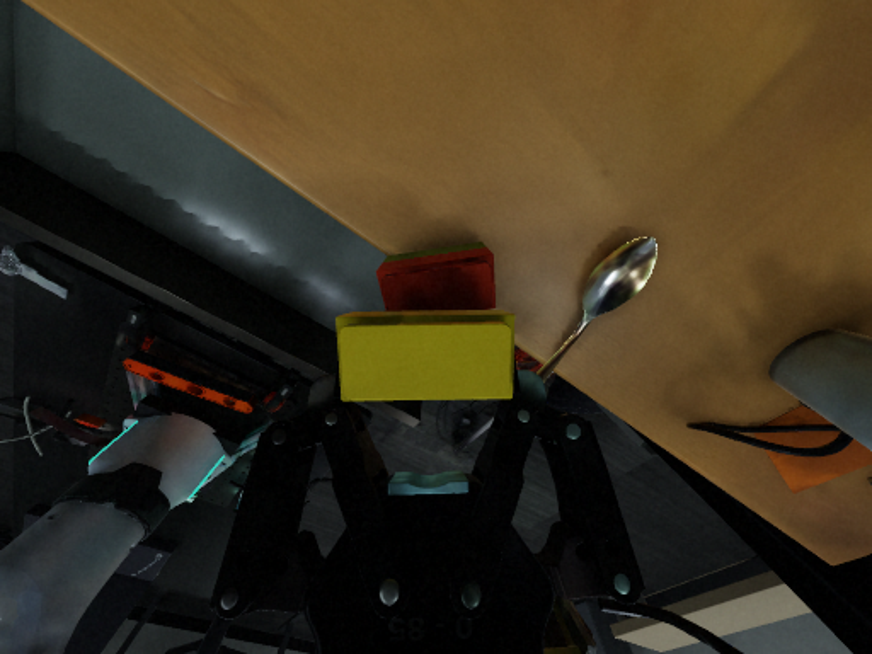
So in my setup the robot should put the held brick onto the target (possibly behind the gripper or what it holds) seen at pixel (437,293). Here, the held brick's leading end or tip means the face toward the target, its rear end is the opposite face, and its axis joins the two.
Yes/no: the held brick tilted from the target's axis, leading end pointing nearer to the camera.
No
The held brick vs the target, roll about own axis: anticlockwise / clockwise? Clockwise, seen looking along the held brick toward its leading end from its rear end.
Clockwise
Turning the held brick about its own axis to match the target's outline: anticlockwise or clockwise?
Anticlockwise
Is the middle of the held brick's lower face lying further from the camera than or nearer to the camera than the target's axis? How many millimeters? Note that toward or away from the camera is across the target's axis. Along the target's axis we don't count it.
Further, 10.8 mm
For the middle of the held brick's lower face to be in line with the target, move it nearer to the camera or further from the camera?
Nearer
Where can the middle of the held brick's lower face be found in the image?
[427, 347]
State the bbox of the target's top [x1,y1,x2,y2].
[379, 261, 493, 322]
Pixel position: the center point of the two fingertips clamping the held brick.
[427, 309]
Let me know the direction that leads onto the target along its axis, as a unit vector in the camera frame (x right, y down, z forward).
[0.00, -0.46, 0.89]
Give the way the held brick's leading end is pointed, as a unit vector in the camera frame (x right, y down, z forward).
[0.00, -0.15, 0.99]
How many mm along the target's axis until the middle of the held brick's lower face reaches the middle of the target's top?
Can't tell exactly at this size: roughly 25 to 40 mm. A closer look would settle it.
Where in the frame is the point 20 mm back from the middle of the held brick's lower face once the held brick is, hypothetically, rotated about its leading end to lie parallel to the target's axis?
[426, 376]
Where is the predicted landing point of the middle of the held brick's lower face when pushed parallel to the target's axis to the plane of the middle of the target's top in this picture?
[429, 311]
